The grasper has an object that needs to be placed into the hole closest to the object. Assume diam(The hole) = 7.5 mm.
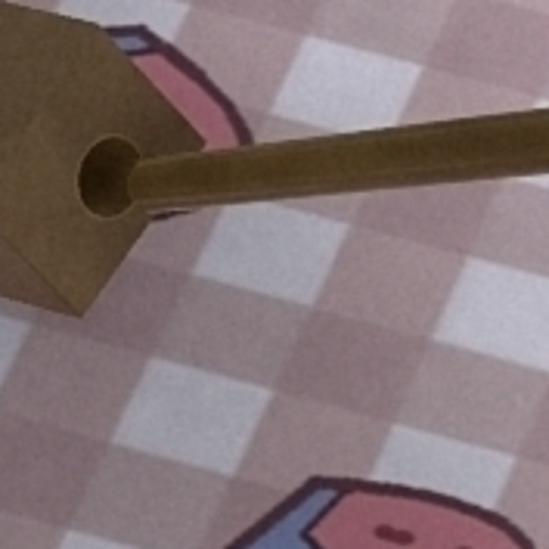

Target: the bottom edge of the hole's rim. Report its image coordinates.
(100, 216)
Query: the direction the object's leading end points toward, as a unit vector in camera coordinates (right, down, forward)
[-0.69, 0.06, 0.72]
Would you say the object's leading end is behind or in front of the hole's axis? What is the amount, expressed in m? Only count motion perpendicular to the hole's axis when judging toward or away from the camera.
behind, 0.002 m
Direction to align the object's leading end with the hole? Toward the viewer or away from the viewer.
toward
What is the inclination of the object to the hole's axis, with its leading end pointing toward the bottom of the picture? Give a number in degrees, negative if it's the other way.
+13
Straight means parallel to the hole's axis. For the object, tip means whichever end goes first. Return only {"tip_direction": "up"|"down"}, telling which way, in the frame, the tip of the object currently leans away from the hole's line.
{"tip_direction": "down"}
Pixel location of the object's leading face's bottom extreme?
(139, 213)
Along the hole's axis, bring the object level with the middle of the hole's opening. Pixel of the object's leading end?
(124, 182)
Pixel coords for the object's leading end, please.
(142, 186)
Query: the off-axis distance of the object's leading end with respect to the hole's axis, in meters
0.002 m
